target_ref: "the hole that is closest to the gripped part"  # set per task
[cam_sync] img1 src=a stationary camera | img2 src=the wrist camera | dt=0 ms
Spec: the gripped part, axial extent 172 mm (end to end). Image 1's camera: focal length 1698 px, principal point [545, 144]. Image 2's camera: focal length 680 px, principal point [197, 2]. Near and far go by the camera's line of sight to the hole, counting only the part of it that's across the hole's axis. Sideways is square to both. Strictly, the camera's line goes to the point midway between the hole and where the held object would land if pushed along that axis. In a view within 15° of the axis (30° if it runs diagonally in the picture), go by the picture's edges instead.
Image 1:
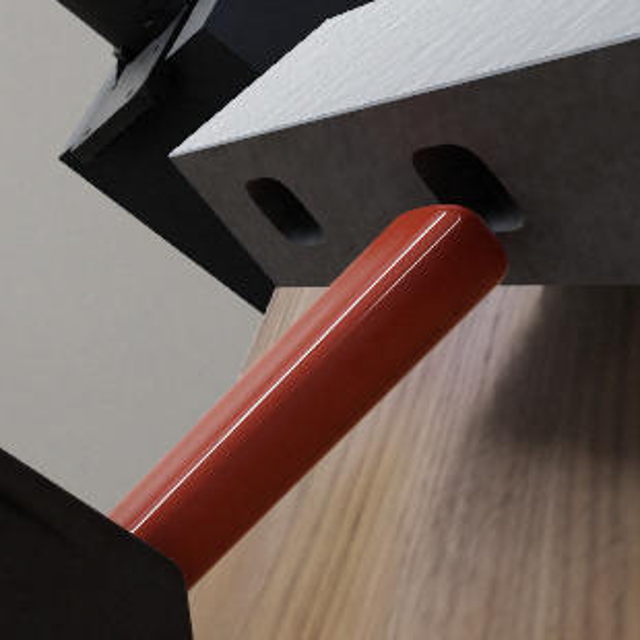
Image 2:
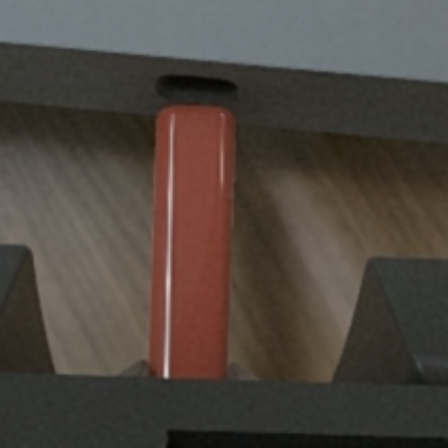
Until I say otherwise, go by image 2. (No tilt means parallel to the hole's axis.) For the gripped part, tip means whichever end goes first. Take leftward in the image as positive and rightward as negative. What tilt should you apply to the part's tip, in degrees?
-4.8°
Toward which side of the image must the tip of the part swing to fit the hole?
Right
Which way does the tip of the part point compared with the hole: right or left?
Left
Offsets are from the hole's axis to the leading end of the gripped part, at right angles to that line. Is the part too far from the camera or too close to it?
Too far from the camera, by 4 mm.
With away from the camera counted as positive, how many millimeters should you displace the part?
-4 mm
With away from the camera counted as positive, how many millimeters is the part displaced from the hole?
4 mm
